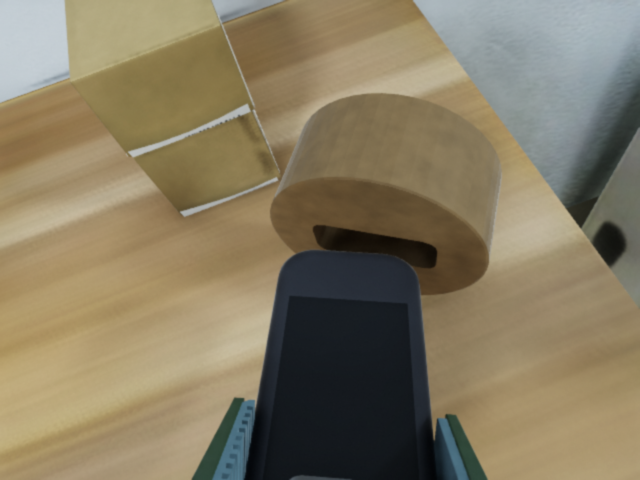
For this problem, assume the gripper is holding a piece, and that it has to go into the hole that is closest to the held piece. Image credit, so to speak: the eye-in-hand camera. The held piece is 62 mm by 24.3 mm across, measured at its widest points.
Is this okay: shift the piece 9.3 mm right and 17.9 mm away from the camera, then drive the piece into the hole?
No. Swing the piece's back end 11° left and 17° away from the camera, pivoting on its leading end. Roll it 8° counterclockwise, as seen from its back end. Then make that move, and slide it straight in.
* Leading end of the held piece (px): [348, 263]
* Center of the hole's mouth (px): [373, 246]
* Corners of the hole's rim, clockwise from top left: [310, 222], [437, 244], [435, 270], [319, 248]
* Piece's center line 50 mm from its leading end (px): [344, 359]
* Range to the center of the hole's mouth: 24.7 cm
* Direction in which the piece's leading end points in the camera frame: [0.07, -0.72, 0.69]
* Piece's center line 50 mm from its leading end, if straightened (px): [317, 366]
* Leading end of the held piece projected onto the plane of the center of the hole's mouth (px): [360, 225]
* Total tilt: 20°
